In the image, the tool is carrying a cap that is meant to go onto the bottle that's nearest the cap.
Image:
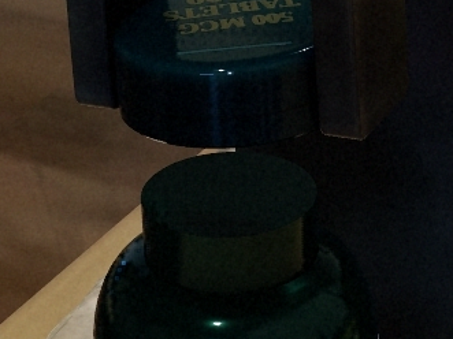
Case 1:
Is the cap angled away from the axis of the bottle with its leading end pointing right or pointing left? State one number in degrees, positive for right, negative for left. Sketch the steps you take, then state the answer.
Leading end at (240, 100)
10 mm back along its center line: (234, 44)
If it were straight, that would be at (238, 45)
The difference has a component of 3.2 px left
At about 6.15 px/mm, that's 3.2 / 6.15 = 0.5 mm
Its top leans asin(0.5 / 10) = 3° that way, so its leading end points right
Final answer: 3
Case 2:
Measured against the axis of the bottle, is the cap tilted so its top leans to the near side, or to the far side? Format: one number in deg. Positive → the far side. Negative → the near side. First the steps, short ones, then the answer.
If it were straight, the cap would be seen about 63° from end-on
It's seen about 67° from end-on
Its top leans 67 - 63 = 4° to the far side, so its leading end points to the near side
Final answer: 4
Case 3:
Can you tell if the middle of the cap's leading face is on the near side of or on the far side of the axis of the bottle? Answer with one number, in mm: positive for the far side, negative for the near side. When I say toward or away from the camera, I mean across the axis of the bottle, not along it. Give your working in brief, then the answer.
Leading end at (240, 100), bottle at (228, 193)
Gap along the axis ≈ 24.2 mm
Pushed straight on, it lands at (246, 228)
Its miss has a component of 35.4 px to the near side
Scale that way ≈ 2.89 px/mm
Offset = 35.4 / 2.89 = 12.2 mm
Final answer: -12.2
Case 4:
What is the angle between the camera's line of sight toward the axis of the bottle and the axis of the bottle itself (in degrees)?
61 degrees
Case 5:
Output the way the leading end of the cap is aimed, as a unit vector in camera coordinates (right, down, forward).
[0.09, 0.91, 0.39]
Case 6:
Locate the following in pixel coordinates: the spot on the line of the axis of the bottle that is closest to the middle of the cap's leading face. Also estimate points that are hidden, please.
(223, 67)
